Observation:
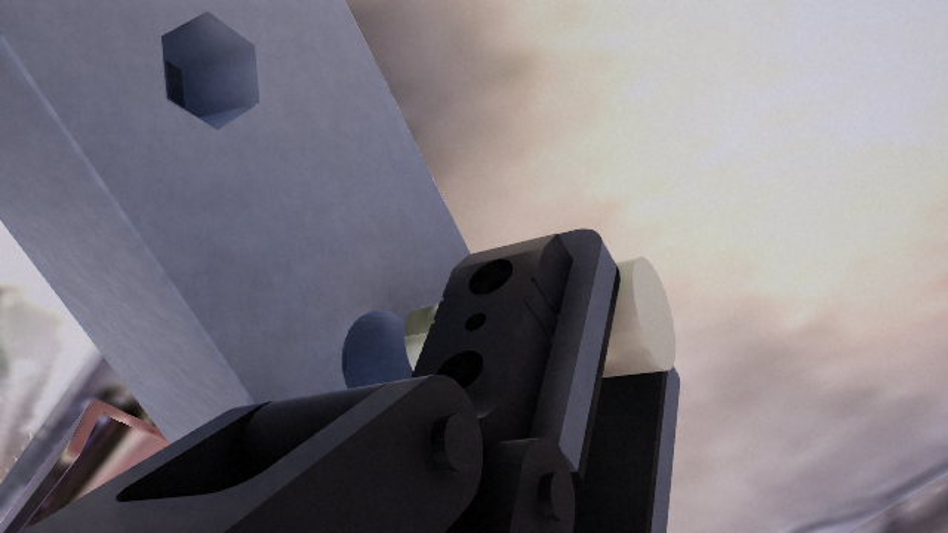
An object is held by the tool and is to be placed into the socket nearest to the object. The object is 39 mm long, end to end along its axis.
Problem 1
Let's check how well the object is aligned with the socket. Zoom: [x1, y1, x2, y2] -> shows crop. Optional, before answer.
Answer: [260, 23, 770, 533]
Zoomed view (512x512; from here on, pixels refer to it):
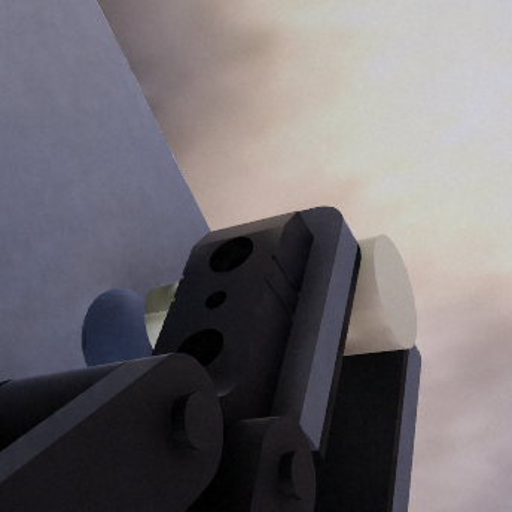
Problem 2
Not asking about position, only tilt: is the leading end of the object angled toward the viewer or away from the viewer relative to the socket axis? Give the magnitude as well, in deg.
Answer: 13 degrees toward
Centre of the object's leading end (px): (170, 329)
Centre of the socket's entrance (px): (125, 344)
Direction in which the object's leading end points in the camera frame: [-0.86, 0.18, 0.48]
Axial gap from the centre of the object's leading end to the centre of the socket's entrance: 11.0 mm
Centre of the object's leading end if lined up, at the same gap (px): (168, 349)
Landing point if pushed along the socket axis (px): (127, 325)
